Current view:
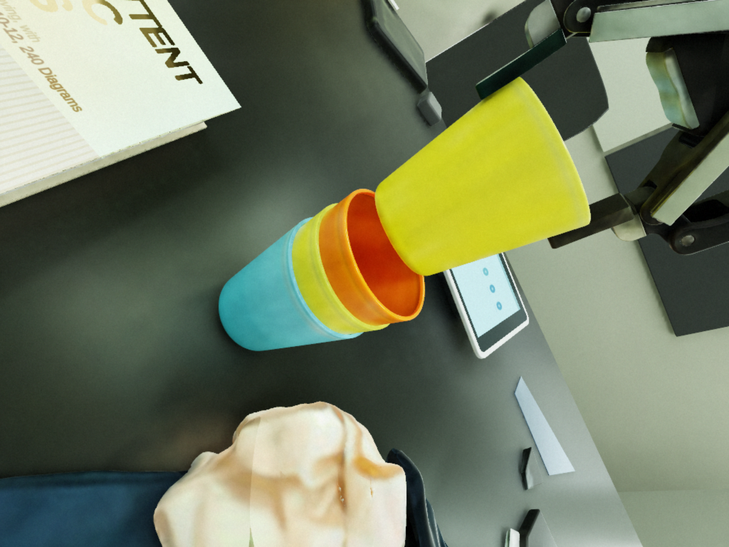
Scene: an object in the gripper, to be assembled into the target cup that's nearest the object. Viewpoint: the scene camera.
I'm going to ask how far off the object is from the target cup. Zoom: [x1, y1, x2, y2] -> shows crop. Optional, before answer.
[250, 90, 600, 440]
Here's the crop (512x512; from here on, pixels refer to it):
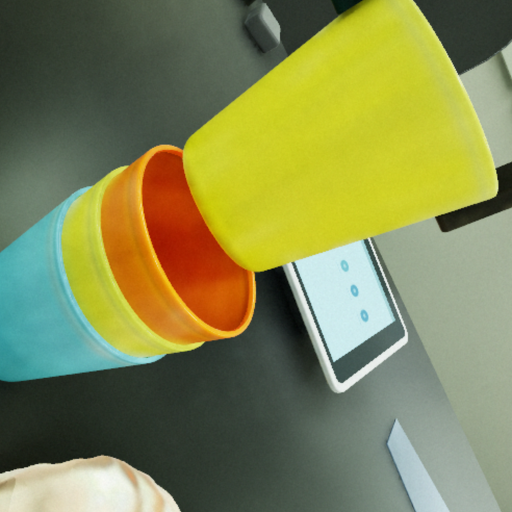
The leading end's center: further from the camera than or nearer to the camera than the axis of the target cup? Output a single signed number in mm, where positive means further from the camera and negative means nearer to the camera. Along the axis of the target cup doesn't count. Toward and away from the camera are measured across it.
4
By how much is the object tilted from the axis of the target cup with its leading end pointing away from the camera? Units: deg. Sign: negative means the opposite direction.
-9
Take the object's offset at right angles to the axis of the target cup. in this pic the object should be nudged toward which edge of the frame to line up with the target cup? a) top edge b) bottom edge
b
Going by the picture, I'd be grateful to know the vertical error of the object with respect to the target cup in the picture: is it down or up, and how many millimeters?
Up, 8 mm
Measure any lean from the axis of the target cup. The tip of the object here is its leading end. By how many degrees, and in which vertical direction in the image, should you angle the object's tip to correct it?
4° up
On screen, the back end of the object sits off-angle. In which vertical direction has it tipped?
Up
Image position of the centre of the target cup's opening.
[204, 238]
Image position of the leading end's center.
[216, 209]
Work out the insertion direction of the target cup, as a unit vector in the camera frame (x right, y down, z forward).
[-0.79, 0.33, 0.52]
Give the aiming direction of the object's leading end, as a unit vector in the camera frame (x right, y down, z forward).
[-0.83, 0.42, 0.37]
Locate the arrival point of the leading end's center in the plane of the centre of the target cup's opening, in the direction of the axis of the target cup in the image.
[200, 217]
